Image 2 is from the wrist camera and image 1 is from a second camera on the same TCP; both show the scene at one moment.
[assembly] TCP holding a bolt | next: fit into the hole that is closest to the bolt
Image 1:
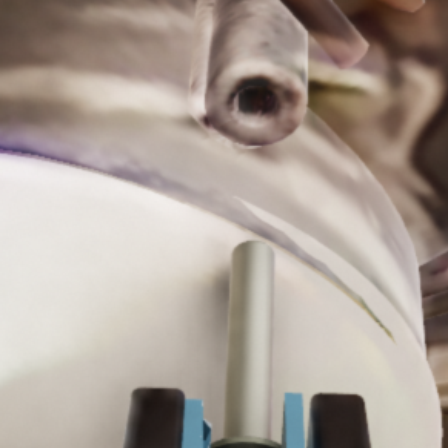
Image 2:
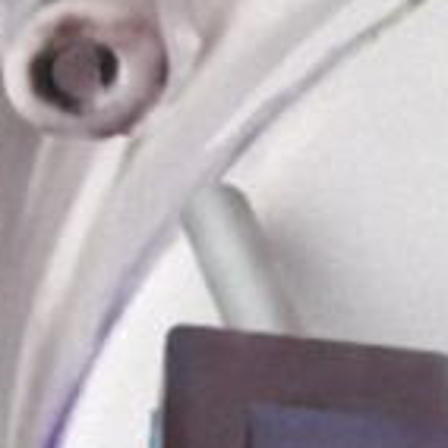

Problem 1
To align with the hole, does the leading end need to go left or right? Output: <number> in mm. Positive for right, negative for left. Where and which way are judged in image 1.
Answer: -1.3
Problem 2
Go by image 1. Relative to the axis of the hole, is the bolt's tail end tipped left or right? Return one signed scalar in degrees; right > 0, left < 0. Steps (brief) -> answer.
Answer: Leading end at (253, 252)
30 mm back along its center line: (247, 435)
If it were straight, that would be at (241, 418)
The difference has a component of 7.4 px right
At about 8.29 px/mm, that's 7.4 / 8.29 = 0.9 mm
Its tail end leans asin(0.9 / 30) = 2° that way, so its leading end points left
Final answer: 2
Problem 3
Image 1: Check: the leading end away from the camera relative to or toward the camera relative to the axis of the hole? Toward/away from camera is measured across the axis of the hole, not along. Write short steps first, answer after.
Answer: Image 1: leading end at (253, 252), hole at (255, 106)
Image 2: leading end at (213, 209), hole at (87, 75)
Let g be the gap along the axis, d the offset away from image 1's camera, and s the offset to the right in image 1
s ≈ 1.3 mm
In image 1 it looks 19.6 mm out along the axis: 0.58 g + 0.82 d = 19.6
In image 2 it looks 8.5 mm across the axis (right is positive): 0.97 d + 0.26 s = 8.5
Solving: g = 21.9 mm, d = 8.4 mm
Final answer: Away
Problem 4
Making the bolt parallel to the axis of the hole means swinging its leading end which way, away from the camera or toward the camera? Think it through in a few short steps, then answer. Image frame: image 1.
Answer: Leading end at (253, 252)
30 mm back along its center line: (247, 435)
If it were straight, that would be at (241, 418)
The difference has a component of 18.7 px away from the camera
At about 5.41 px/mm, that's 18.7 / 5.41 = 3.5 mm
Its tail end leans asin(3.5 / 30) = 7° that way, so its leading end points toward the camera
Final answer: Away
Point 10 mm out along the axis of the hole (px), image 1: (252, 148)
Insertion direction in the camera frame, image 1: [0.05, -0.69, 0.72]
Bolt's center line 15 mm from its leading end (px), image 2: (260, 315)
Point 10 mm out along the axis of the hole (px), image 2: (96, 136)
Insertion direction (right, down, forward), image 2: [-0.15, -0.55, 0.82]
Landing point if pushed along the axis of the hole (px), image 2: (182, 70)
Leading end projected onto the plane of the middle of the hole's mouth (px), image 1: (260, 154)
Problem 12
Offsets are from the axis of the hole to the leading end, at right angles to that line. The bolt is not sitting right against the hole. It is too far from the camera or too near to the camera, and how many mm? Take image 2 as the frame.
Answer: Too far from the camera, by 1.3 mm.
